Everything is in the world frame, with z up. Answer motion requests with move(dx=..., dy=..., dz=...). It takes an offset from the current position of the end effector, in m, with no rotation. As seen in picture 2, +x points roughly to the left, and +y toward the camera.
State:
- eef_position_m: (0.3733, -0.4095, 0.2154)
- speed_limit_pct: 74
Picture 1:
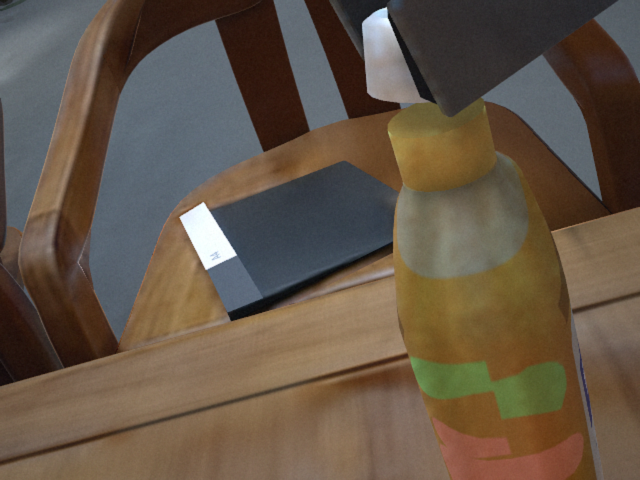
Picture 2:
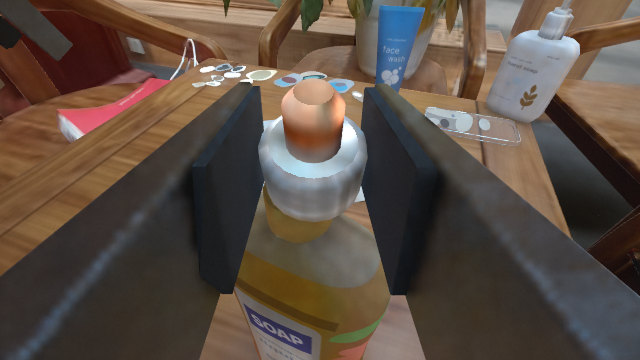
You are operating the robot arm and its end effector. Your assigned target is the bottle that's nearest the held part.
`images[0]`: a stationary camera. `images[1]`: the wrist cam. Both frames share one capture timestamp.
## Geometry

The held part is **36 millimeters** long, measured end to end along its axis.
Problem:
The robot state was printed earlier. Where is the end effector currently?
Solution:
(0.3733, -0.4095, 0.2154)
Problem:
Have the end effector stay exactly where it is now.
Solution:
move(dx=0.0000, dy=0.0000, dz=0.0000)
